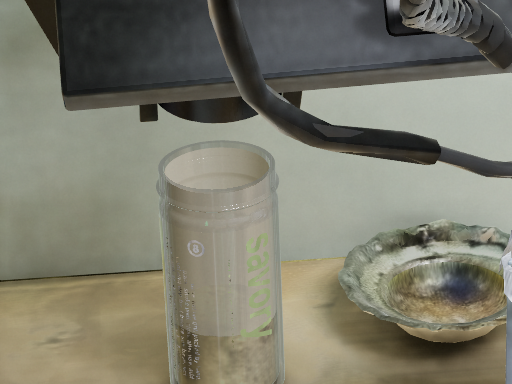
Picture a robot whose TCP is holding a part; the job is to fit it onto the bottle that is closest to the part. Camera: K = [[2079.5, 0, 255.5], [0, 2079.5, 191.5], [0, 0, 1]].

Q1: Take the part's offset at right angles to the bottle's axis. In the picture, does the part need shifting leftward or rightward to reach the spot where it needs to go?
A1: It needs shifting leftward.
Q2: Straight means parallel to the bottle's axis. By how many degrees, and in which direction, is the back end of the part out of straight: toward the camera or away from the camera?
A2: 10°, toward the camera
